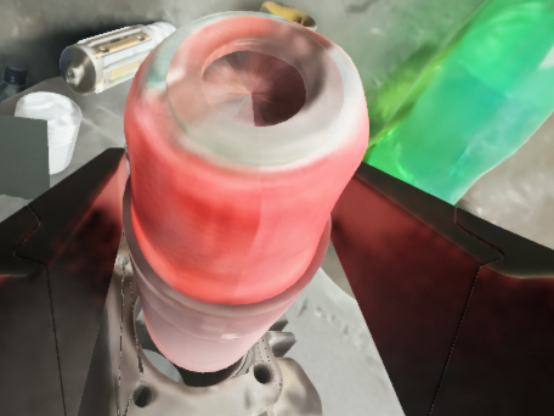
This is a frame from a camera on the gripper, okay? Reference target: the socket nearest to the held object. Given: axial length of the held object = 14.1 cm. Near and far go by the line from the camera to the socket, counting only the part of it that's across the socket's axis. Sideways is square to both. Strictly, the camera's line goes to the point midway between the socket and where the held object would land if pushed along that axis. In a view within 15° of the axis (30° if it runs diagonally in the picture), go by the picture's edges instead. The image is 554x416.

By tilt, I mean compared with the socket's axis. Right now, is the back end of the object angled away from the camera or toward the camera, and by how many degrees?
Toward the camera, 25 degrees
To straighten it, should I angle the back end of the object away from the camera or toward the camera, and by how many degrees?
Away from the camera, 25 degrees
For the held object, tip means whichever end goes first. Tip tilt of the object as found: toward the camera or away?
As found, the tip is tilted 25° away from the camera.
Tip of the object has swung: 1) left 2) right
2
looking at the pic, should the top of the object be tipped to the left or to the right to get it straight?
right
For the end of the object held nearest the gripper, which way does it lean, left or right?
left
